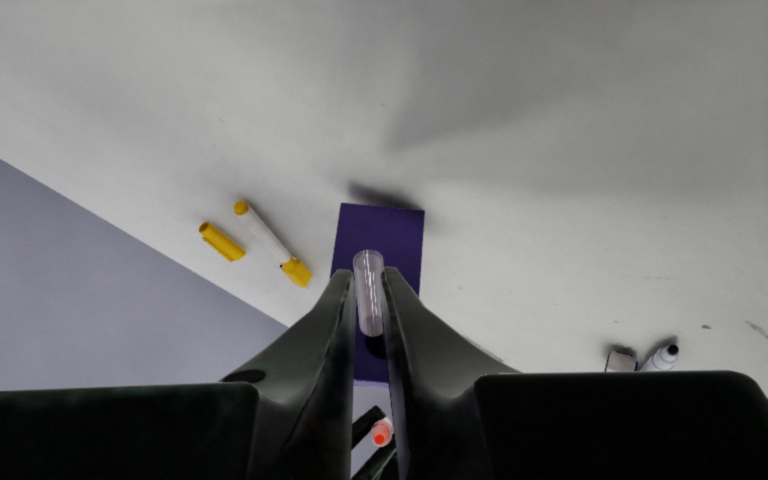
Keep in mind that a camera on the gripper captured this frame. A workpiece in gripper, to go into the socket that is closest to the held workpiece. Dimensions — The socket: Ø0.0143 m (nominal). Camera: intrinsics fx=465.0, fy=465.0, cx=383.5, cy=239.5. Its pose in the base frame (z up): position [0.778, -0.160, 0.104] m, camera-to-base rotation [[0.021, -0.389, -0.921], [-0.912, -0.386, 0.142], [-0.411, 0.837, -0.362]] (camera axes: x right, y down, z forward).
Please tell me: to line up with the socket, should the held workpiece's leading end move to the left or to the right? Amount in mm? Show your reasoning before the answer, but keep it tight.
Leading end at x=373, y=324, socket at x=384, y=339
Gap along the axis ≈ 5.3 mm
Pushed straight in, it lands at x=373, y=328
Its miss has a component of 11.2 px to the left
Scale that way ≈ 2.72 px/mm
Offset = 11.2 / 2.72 = 4.1 mm
=> 4.1 mm right

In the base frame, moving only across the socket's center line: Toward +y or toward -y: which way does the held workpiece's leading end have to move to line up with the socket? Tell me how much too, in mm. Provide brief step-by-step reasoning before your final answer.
Move to the right ≈ 4.1 mm, along [0.00, -0.91, -0.41]
Move toward the bottom of the picture ≈ 4.1 mm, along [0.00, -0.41, 0.91]
y: 4.1 × -0.91 + 4.1 × -0.41 = -5.4 mm
=> 5.4 mm -y

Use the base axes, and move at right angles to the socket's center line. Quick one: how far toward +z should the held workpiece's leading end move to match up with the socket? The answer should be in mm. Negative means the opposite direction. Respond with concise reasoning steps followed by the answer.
Move to the right ≈ 4.1 mm, along [0.00, -0.91, -0.41]
Move toward the bottom of the picture ≈ 4.1 mm, along [0.00, -0.41, 0.91]
z: 4.1 × -0.41 + 4.1 × 0.91 = 2.0 mm
=> 2.0

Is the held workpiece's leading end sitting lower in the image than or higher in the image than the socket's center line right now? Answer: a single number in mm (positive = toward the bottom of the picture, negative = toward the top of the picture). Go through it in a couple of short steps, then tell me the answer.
Leading end at x=373, y=324, socket at x=384, y=339
Gap along the axis ≈ 5.3 mm
Pushed straight in, it lands at x=373, y=328
Its miss has a component of 11.1 px toward the top of the picture
Scale that way ≈ 2.72 px/mm
Offset = 11.1 / 2.72 = 4.1 mm
=> -4.1

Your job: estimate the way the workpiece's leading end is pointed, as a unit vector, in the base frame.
[-0.93, -0.20, 0.31]

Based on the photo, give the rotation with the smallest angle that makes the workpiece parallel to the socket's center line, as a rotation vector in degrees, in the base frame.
[0, -18, -11]

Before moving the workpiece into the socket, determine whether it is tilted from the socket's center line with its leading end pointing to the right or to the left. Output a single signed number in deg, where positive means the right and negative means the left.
3

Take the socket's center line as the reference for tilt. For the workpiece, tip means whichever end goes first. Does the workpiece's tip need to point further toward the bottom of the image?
No

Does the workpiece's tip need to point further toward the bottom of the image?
No

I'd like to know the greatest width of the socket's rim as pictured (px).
40

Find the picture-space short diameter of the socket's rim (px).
39

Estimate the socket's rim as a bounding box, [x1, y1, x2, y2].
[364, 319, 404, 359]

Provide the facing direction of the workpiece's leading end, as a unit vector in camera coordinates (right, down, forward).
[0.03, 0.70, 0.71]

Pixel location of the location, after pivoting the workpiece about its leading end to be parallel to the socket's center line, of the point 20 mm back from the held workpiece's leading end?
x=373, y=311
